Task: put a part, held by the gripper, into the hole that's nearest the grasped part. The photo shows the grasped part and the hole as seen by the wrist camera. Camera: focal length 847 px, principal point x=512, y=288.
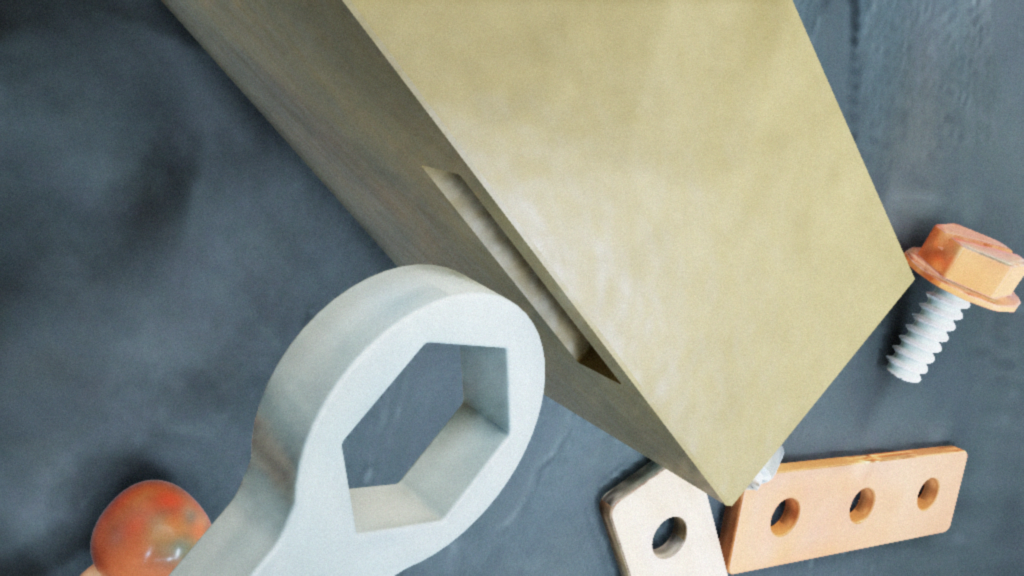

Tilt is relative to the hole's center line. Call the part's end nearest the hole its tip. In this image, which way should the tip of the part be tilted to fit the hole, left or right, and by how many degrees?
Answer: Right, 4.6 degrees
